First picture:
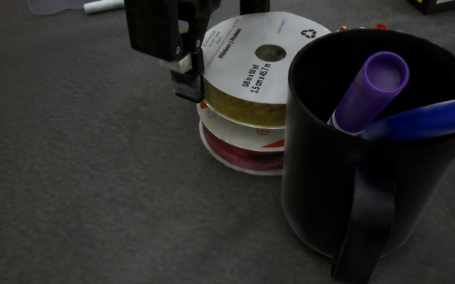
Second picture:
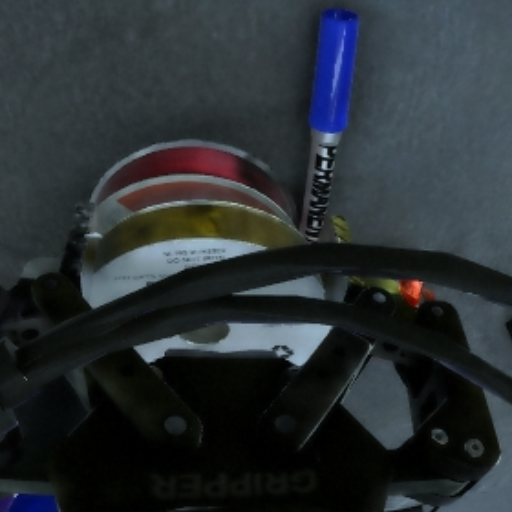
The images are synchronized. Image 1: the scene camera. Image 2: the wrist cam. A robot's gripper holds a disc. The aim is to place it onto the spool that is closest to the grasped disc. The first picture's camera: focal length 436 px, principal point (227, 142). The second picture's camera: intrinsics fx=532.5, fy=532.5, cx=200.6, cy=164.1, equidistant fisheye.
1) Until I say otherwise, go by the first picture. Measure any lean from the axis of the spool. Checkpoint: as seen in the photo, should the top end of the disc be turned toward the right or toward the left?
left
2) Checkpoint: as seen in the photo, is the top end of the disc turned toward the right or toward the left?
right
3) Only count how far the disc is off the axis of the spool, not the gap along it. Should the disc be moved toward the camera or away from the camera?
toward the camera
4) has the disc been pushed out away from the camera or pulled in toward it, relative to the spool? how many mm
pushed out away from the camera, 5.6 mm
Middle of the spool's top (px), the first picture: (266, 98)
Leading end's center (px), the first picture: (268, 78)
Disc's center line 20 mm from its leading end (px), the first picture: (270, 54)
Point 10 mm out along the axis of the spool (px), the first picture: (266, 87)
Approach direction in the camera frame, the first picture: [0.04, 0.68, 0.73]
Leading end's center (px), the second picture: (201, 290)
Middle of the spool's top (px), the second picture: (189, 269)
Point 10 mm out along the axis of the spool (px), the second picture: (188, 286)
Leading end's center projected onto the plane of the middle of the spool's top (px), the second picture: (201, 267)
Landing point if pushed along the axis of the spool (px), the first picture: (267, 92)
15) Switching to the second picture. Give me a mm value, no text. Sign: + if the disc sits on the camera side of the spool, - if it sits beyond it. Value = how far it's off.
1.5
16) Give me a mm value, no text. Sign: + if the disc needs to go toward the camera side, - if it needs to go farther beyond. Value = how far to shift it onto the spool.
-1.5
